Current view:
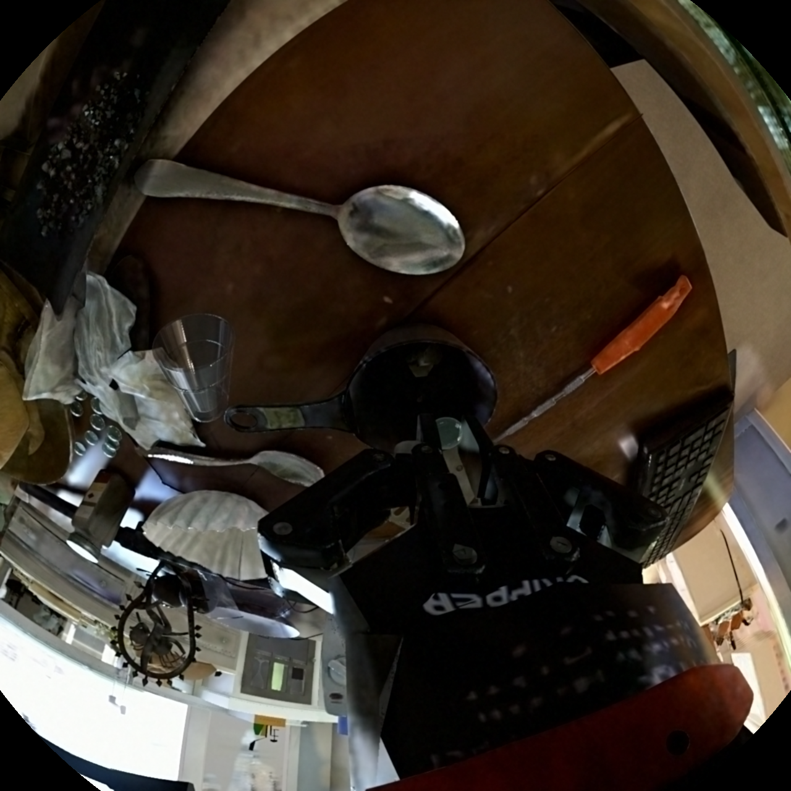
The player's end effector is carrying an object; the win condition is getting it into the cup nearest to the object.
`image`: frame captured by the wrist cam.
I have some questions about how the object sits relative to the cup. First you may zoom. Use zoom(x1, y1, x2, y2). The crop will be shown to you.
zoom(300, 230, 630, 560)
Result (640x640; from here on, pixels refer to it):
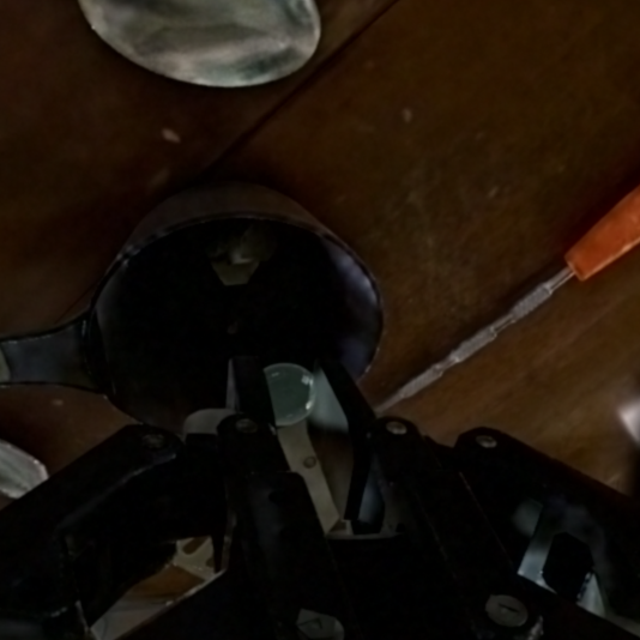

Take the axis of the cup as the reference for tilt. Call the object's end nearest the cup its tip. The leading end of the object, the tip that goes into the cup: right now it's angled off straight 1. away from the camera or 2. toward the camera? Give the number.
1

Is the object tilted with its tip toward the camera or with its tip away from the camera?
It's tilted 3° with its tip away from the camera.

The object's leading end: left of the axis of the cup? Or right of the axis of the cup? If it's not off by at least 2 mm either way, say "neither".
right

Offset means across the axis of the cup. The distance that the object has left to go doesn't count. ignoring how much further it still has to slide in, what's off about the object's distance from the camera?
it's too close

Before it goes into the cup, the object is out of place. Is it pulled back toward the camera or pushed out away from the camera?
Pulled back

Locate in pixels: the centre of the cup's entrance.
(236, 344)

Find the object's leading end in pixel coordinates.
(281, 386)

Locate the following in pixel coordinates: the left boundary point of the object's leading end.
(247, 391)

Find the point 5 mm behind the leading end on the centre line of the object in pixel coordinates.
(283, 398)

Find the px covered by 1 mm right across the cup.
3.4

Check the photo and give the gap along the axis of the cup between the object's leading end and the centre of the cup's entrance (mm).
21.6 mm

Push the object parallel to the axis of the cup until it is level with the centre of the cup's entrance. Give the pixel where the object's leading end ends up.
(271, 335)
